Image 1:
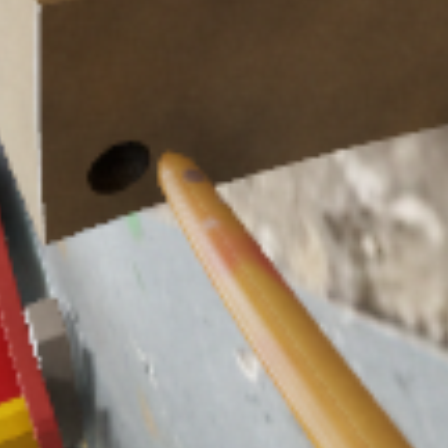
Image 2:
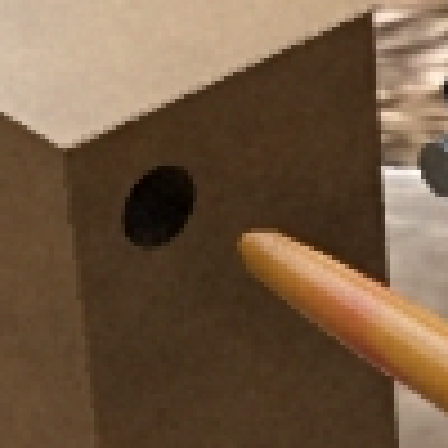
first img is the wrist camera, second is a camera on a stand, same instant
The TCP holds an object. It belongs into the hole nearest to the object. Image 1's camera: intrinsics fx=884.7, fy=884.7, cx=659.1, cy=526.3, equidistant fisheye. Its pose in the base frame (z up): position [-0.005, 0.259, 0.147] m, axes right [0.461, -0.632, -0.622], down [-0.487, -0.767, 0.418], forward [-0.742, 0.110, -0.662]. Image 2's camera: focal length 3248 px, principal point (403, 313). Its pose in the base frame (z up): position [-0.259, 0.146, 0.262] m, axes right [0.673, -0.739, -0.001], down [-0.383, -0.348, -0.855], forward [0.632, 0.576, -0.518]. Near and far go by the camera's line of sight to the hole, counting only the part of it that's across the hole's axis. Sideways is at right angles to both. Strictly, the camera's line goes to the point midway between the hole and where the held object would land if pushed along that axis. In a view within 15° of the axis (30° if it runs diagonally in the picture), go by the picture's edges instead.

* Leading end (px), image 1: (167, 158)
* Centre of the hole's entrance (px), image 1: (119, 168)
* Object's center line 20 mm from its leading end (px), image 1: (244, 276)
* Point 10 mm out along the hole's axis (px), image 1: (147, 224)
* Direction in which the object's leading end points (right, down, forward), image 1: [-0.62, -0.79, 0.01]
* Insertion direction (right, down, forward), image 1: [-0.58, -0.81, 0.03]
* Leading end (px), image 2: (246, 241)
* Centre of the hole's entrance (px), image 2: (159, 206)
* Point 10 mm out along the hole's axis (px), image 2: (226, 246)
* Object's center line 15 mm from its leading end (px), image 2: (352, 308)
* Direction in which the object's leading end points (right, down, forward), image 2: [-0.68, -0.42, 0.60]
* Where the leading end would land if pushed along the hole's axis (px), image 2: (208, 219)
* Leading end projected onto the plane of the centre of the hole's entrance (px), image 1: (150, 127)
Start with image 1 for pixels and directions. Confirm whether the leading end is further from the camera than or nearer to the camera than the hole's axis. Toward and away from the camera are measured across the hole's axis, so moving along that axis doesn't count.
Nearer
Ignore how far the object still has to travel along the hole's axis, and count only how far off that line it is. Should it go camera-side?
No.
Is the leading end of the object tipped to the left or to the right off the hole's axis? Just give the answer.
Left
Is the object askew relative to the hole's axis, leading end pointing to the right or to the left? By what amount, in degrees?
Left, 3°
